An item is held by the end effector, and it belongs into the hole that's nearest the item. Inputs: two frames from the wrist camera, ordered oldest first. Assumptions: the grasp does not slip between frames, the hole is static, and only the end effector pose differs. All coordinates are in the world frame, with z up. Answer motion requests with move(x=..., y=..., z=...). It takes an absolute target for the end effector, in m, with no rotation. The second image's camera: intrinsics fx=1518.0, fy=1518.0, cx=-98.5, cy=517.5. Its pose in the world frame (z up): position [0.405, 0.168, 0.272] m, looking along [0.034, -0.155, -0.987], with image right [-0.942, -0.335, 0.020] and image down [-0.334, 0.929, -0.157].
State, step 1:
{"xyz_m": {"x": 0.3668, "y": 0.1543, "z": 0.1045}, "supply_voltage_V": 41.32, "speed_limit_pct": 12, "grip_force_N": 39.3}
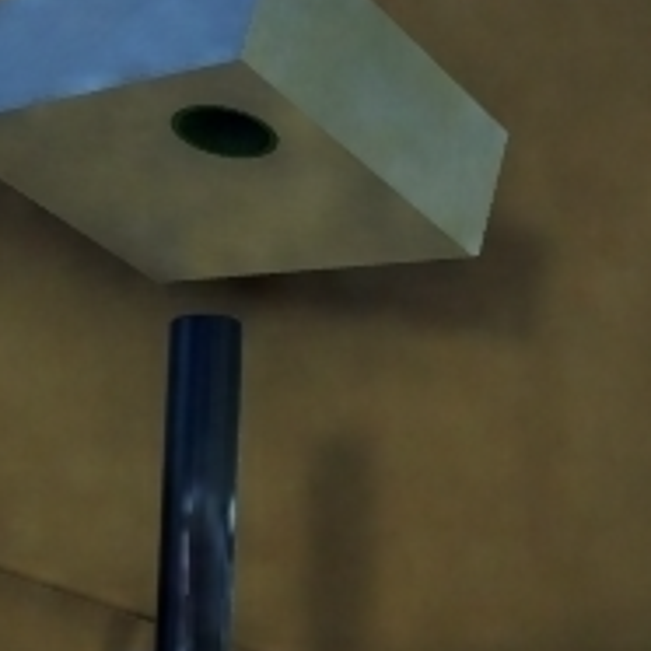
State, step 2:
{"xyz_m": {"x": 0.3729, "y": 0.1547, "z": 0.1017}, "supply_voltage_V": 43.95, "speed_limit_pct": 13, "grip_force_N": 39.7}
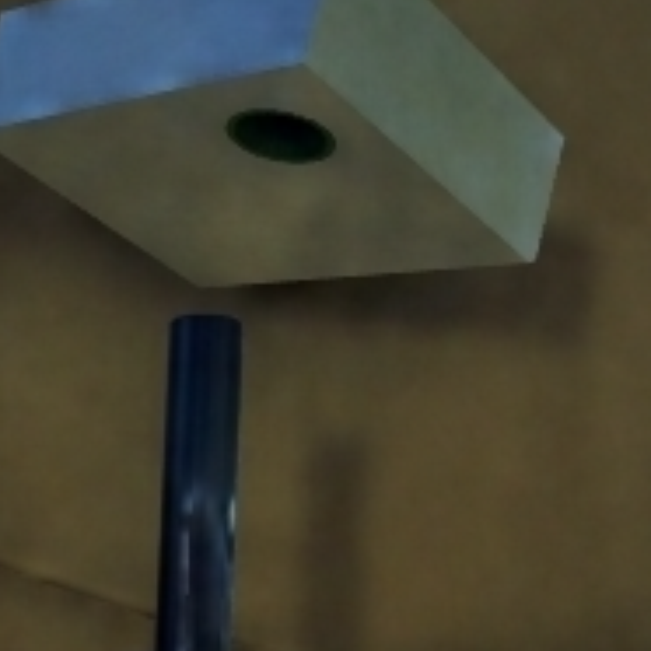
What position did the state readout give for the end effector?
{"x": 0.3729, "y": 0.1547, "z": 0.1017}
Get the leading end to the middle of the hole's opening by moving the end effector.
move(x=0.3714, y=0.1301, z=0.1007)
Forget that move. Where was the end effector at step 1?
{"x": 0.3668, "y": 0.1543, "z": 0.1045}
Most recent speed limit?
13%
